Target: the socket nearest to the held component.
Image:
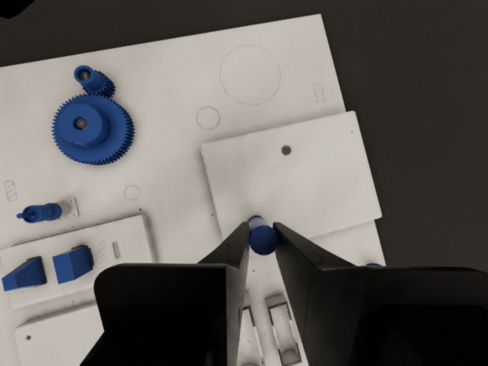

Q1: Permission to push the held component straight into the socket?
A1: No. Tilt the held component's tail end 5° right and 5° toward the bottom of the picture, pivoting on its leading end. Then guide it straight in.
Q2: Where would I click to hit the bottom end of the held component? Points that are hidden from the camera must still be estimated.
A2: (257, 227)
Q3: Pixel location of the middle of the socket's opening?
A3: (256, 224)
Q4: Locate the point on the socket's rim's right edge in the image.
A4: (265, 224)
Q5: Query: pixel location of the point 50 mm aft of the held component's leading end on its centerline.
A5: (263, 240)
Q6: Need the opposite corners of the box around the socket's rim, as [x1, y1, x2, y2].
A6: [246, 215, 265, 234]
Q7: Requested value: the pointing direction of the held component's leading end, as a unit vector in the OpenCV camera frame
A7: [0.02, 0.12, 0.99]
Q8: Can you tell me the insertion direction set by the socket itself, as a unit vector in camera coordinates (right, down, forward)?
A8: [-0.07, 0.04, 1.00]
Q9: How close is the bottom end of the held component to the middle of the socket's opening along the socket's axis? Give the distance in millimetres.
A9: Can't tell exactly from nearly end-on: probably 3 to 19 mm. A look from the side would help.
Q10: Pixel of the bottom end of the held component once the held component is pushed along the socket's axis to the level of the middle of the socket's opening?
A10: (256, 225)
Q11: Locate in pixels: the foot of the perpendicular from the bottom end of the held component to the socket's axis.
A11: (257, 226)
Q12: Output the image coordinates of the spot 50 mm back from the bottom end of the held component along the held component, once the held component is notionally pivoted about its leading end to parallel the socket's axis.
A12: (271, 248)
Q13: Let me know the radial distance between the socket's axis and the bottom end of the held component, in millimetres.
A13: 0.1 mm
